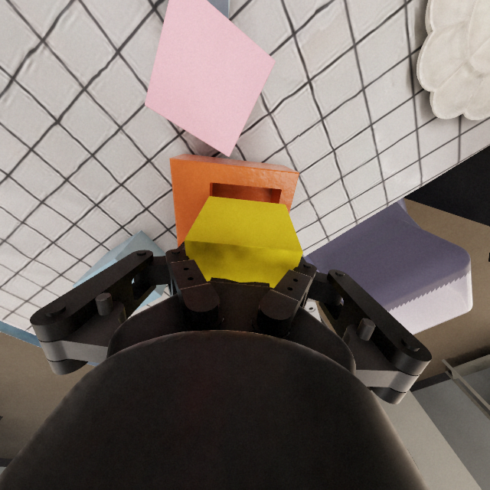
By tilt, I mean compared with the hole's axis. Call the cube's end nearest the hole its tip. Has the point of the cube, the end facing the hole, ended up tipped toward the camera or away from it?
Toward the camera

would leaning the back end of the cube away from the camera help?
no

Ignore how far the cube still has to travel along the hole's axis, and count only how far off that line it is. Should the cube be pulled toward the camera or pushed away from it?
pulled

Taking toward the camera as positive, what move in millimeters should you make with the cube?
7.5 mm

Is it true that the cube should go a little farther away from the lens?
No

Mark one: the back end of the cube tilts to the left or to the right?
left
